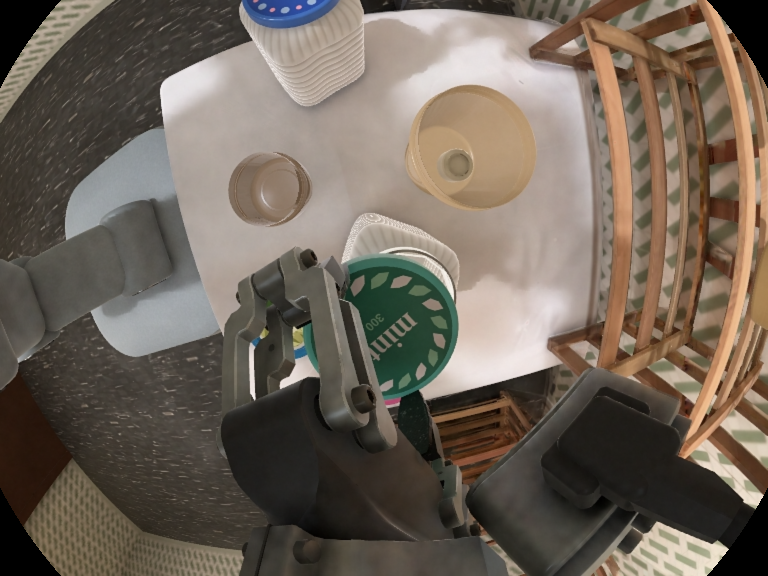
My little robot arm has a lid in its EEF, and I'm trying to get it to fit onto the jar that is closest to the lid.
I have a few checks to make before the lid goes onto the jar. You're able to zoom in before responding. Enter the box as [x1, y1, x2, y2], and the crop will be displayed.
[250, 140, 540, 430]
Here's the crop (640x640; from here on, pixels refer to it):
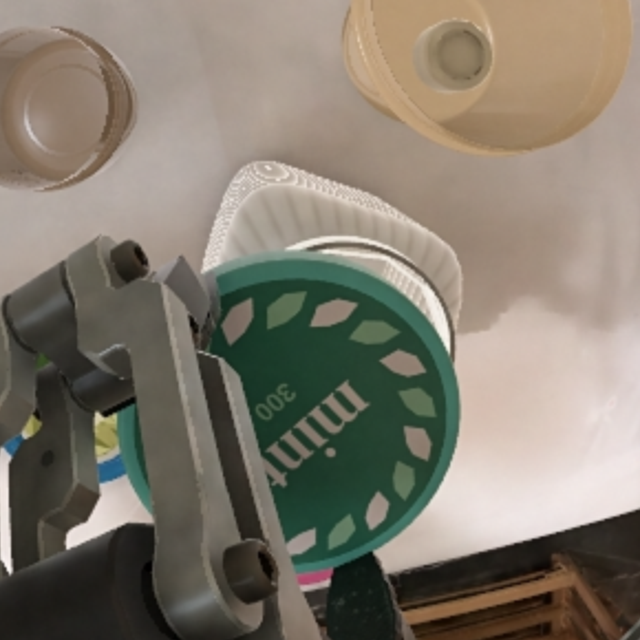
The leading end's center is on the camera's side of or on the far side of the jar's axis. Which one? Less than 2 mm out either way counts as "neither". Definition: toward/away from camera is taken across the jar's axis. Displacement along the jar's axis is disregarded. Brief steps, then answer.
Leading end at (288, 415), jar at (342, 360)
Gap along the axis ≈ 61.7 mm
Pushed straight on, it lands at (276, 340)
Its miss has a component of 37.1 px towards the camera
Scale that way ≈ 2.64 px/mm
Offset = 37.1 / 2.64 = 14.1 mm
Final answer: Camera's side
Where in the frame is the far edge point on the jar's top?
(369, 459)
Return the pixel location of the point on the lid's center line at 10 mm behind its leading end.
(292, 431)
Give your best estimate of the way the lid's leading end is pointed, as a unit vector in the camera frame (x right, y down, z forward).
[-0.10, -0.27, 0.96]
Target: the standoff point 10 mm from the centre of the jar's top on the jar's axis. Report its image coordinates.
(346, 370)
